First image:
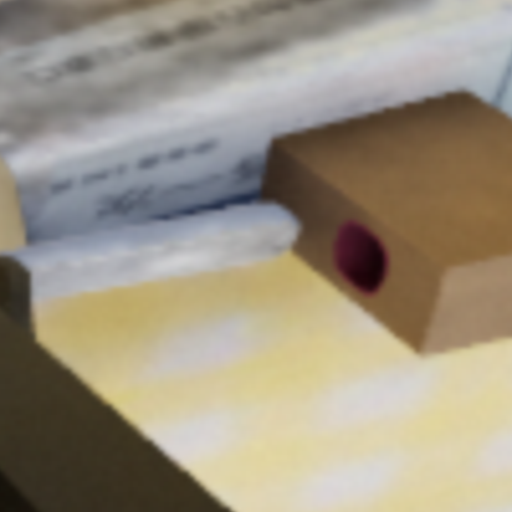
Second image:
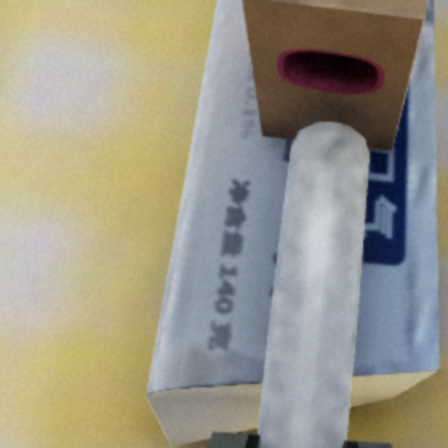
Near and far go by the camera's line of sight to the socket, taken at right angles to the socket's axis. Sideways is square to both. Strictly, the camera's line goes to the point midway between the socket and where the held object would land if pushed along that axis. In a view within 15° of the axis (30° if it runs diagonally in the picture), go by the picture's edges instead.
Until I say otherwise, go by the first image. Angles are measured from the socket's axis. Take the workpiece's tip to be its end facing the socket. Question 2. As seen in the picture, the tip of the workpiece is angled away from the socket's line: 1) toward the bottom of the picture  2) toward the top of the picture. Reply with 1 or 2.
1
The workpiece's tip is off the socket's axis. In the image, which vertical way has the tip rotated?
Down
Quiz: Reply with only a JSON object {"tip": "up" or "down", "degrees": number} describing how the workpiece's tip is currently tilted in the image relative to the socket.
{"tip": "down", "degrees": 4.5}
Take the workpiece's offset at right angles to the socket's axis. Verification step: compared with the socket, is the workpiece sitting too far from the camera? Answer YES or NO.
YES
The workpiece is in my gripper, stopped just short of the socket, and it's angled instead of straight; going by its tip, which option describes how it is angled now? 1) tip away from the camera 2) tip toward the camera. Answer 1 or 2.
2
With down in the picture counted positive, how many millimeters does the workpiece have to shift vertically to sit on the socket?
8.6 mm
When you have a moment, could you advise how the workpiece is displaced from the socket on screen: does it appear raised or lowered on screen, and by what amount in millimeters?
Raised, 8.6 mm
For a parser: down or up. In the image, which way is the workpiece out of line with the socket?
up
